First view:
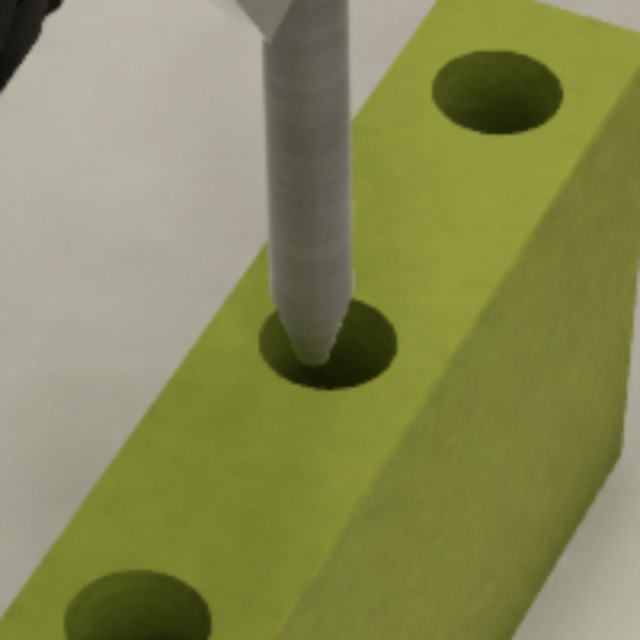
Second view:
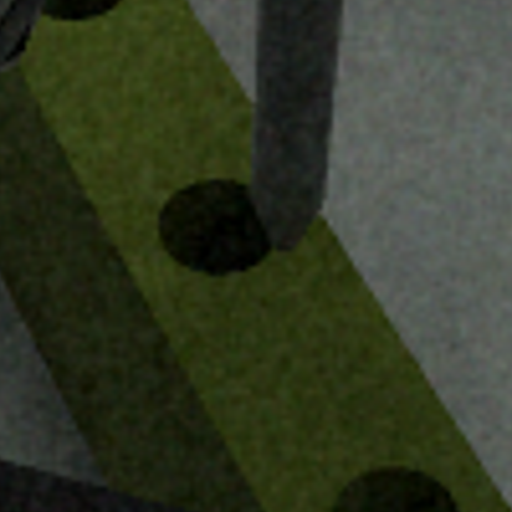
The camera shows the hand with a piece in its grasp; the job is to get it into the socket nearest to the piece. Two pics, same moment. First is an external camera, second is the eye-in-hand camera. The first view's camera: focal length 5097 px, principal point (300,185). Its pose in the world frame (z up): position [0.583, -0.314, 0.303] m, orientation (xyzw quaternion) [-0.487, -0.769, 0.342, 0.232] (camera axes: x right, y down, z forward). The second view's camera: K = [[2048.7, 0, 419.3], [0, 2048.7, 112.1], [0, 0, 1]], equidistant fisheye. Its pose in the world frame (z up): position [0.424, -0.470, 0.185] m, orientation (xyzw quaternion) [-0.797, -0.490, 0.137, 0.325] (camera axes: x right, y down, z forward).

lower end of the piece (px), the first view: (313,358)
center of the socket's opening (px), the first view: (328,342)
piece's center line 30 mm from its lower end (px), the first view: (305,43)
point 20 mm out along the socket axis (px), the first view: (336,136)
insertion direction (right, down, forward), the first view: [-0.02, 0.75, 0.66]
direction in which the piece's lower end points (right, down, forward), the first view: [0.02, 0.74, 0.67]
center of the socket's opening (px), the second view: (218,226)
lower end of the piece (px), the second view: (284,243)
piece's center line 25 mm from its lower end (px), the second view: (297,46)
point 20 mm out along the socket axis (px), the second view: (224,69)
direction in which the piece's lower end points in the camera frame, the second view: [-0.09, 0.62, 0.78]
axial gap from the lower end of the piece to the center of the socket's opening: 5.7 mm
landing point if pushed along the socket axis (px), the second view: (281,284)
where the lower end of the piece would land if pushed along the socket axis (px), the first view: (311,415)

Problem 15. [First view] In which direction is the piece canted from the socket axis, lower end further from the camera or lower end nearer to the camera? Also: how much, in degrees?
further, 1°

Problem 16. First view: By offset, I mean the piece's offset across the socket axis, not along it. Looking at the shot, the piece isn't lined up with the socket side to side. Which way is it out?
Left

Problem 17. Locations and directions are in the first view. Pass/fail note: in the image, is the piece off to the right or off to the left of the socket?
Off to the left

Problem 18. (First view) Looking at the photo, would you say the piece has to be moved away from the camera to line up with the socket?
Yes

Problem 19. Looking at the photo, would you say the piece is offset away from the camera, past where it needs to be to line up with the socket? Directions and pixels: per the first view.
No

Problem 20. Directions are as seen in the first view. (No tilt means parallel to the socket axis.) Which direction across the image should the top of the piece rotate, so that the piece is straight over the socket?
Right

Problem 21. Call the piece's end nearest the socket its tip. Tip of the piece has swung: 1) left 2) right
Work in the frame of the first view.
2

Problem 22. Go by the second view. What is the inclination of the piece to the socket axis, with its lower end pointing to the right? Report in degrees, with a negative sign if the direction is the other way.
1

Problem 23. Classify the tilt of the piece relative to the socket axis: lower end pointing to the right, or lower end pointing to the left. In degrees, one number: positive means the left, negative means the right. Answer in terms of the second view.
-1

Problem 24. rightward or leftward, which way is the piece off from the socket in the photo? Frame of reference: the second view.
rightward
